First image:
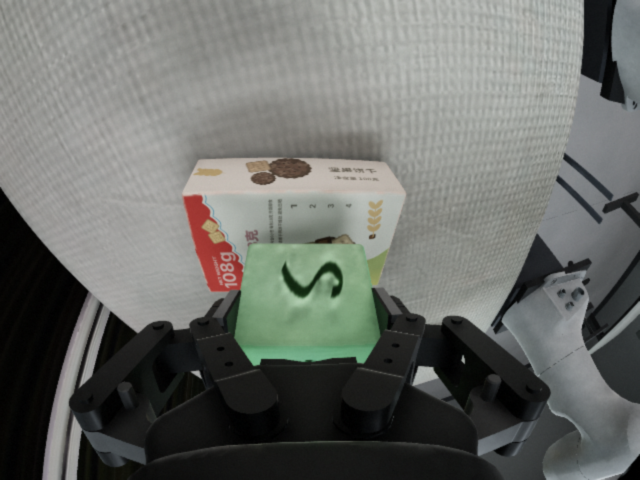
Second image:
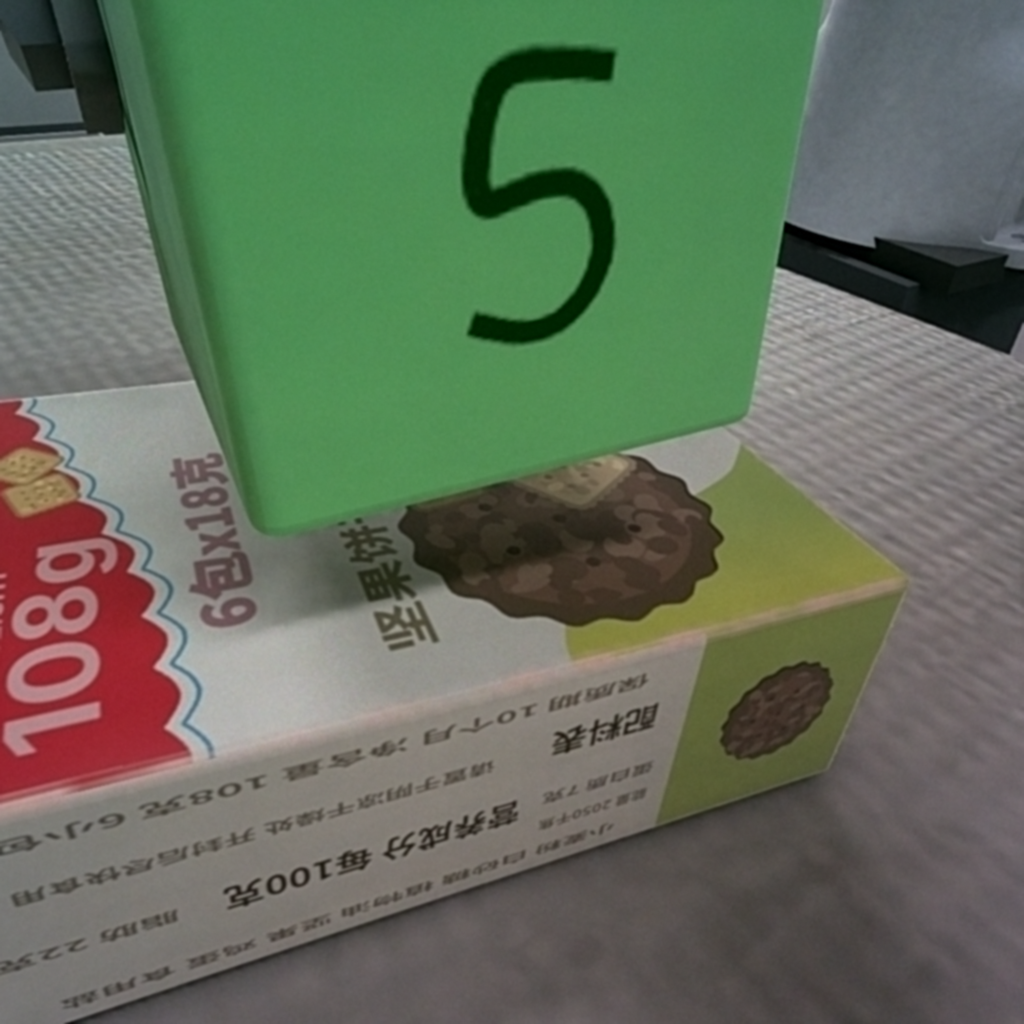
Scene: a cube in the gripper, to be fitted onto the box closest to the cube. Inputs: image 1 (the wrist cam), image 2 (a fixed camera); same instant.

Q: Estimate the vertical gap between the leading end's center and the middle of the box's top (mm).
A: 23.6 mm
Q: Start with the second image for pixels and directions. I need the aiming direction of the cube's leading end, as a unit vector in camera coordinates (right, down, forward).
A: [0.00, 0.81, 0.59]
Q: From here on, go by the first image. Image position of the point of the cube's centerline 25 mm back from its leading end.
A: x=307, y=308
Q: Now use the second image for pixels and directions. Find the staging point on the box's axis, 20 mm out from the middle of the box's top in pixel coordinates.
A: x=391, y=382
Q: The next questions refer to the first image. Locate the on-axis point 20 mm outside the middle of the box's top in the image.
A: x=297, y=270
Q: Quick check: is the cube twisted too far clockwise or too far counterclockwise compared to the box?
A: counterclockwise
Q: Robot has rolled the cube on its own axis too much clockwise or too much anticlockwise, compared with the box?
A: anticlockwise
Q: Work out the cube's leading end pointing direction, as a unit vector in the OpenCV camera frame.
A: [-0.04, -0.68, 0.74]
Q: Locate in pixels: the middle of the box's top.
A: x=296, y=249
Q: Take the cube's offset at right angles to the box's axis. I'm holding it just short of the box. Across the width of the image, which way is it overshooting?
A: To the right.
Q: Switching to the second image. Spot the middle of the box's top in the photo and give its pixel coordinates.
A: x=391, y=484
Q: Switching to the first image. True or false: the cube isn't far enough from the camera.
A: False
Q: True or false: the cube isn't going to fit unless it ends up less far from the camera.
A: True
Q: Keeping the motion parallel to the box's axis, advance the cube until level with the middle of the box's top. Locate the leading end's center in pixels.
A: x=303, y=254
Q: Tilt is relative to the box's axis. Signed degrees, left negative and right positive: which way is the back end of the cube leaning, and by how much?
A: -5°
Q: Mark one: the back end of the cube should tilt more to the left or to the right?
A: right
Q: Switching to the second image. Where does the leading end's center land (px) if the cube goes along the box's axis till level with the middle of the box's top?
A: x=433, y=495
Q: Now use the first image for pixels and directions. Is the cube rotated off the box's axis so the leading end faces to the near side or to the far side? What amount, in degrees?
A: Far side, 1°
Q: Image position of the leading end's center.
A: x=306, y=278
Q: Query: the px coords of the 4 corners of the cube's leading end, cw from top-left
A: x=248, y=241, x=366, y=242, x=351, y=306, x=260, y=306
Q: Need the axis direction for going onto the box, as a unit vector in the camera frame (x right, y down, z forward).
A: [-0.12, -0.68, 0.72]
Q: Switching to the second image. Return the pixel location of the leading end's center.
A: x=436, y=372
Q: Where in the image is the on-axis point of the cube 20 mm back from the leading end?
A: x=429, y=248
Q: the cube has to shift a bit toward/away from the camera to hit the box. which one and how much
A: away, 3.1 mm
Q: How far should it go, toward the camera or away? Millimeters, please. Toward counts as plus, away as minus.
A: -3.1 mm
